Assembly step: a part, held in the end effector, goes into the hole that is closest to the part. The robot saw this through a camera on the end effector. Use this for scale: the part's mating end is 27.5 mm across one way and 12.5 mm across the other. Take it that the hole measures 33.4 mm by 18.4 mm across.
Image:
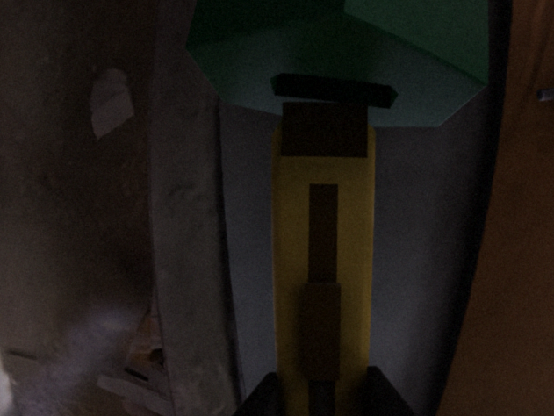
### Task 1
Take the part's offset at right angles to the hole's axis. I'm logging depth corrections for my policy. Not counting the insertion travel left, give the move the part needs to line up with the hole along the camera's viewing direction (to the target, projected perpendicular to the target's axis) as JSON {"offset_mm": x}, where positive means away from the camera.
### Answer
{"offset_mm": -4.4}
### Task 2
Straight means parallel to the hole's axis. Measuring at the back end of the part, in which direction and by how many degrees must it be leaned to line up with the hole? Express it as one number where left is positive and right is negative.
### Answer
+6°
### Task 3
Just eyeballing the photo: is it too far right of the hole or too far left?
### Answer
It's too far left.
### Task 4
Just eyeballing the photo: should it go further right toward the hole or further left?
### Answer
It should go further right.
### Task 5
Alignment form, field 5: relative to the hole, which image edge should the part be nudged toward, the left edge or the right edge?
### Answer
Right edge
